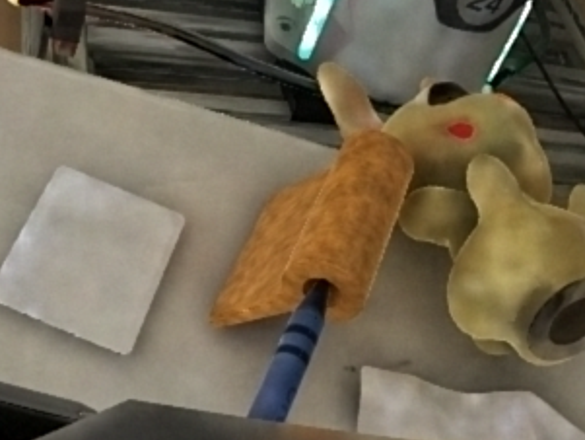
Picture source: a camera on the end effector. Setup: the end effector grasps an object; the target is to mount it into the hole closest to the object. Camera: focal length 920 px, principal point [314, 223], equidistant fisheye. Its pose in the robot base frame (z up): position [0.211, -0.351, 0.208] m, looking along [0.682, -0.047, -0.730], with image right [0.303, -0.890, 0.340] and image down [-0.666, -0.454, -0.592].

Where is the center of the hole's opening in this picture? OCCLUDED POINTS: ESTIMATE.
[322, 292]

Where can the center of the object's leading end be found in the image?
[324, 282]

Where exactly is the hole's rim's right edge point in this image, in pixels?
[341, 300]

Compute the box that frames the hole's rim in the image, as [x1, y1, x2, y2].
[302, 278, 342, 307]

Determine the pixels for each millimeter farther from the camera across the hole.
2.6

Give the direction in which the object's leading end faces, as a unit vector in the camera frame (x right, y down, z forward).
[0.31, -0.66, 0.68]

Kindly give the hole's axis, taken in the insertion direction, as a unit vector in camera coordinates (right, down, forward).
[0.30, -0.67, 0.68]

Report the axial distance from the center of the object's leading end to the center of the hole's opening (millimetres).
2.2

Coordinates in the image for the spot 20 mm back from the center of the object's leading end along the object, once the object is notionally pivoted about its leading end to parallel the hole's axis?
[297, 345]

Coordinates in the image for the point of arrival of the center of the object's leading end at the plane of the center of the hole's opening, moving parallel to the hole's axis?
[327, 275]

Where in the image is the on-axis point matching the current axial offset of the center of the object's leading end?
[319, 299]

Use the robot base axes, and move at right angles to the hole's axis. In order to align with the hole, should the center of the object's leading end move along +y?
No

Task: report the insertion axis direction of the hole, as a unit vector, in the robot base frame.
[1.00, 0.00, 0.00]

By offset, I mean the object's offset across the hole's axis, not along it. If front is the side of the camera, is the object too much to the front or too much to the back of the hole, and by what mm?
Too much to the front, 6.7 mm.

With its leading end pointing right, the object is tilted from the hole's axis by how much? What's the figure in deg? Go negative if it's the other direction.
0
